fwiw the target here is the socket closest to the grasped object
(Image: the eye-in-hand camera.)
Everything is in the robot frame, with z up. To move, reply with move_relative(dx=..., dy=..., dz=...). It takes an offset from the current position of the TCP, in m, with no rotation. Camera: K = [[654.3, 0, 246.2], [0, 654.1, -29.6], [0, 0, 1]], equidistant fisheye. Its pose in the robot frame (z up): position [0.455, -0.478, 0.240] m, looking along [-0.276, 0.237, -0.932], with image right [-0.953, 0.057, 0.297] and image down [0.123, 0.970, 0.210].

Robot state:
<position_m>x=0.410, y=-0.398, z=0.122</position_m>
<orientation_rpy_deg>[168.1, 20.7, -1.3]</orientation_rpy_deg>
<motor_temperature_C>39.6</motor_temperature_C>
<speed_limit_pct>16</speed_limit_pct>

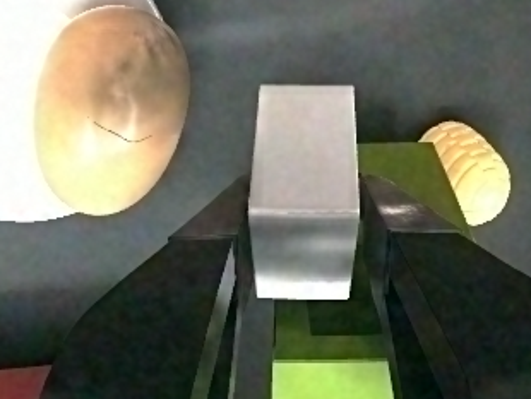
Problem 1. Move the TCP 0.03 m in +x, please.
move_relative(dx=0.030, dy=0.000, dz=0.000)
